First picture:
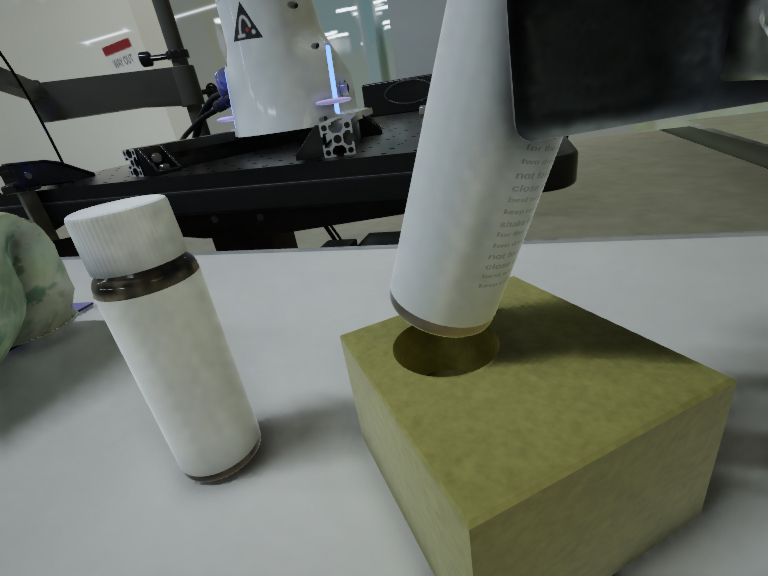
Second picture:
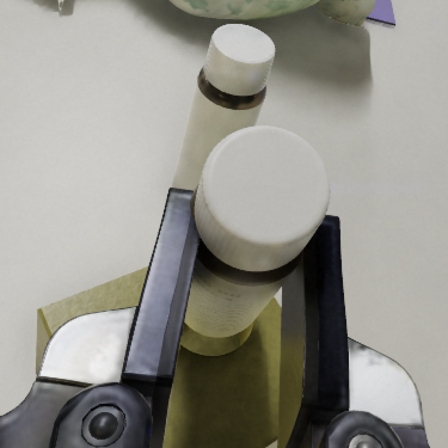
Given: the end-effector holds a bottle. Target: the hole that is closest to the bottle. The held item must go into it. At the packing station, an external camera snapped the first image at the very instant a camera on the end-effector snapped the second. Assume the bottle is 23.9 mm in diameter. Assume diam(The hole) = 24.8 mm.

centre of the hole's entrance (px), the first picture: (444,343)
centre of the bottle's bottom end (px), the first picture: (439,307)
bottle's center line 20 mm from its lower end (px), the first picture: (462,227)
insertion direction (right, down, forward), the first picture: [0.15, 0.90, 0.42]
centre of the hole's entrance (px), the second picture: (210,311)
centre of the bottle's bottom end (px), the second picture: (218,292)
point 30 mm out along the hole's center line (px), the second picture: (234,249)
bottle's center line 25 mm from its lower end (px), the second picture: (229,267)
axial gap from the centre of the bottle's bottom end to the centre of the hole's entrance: 9.6 mm
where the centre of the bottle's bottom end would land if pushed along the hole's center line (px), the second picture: (211,310)
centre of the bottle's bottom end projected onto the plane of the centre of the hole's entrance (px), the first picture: (442,342)
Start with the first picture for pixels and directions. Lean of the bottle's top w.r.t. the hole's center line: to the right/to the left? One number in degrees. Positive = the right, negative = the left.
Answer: 18
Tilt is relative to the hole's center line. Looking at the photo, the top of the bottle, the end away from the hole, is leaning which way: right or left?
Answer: right
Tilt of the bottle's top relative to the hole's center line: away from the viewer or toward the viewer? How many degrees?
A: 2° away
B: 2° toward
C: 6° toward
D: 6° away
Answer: C
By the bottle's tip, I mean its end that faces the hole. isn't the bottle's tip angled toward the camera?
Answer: no
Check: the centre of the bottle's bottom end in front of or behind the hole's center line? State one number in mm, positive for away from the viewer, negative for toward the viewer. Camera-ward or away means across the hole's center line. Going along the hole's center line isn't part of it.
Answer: 0.4
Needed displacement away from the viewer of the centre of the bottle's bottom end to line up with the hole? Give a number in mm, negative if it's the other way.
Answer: -0.4
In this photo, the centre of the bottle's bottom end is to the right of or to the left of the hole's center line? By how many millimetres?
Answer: left, 0.4 mm
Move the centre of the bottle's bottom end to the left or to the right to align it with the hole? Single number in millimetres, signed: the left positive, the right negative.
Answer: -0.4
